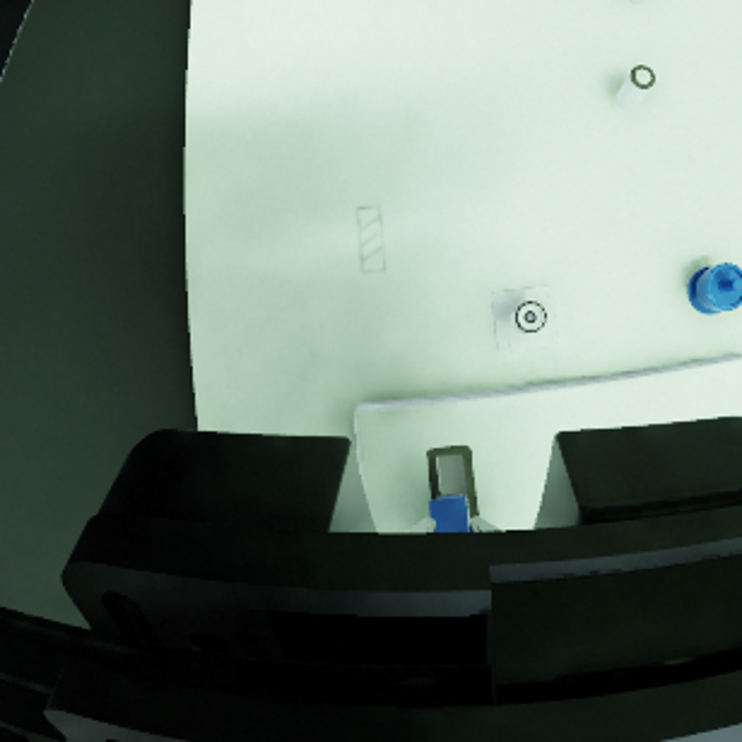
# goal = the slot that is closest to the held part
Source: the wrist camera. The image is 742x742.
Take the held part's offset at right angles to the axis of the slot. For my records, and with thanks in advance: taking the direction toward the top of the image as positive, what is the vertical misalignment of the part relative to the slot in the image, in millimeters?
-10 mm
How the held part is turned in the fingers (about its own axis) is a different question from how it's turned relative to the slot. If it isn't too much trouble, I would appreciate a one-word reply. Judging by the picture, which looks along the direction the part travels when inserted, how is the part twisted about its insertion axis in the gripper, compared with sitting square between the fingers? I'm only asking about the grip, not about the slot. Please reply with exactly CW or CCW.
CCW
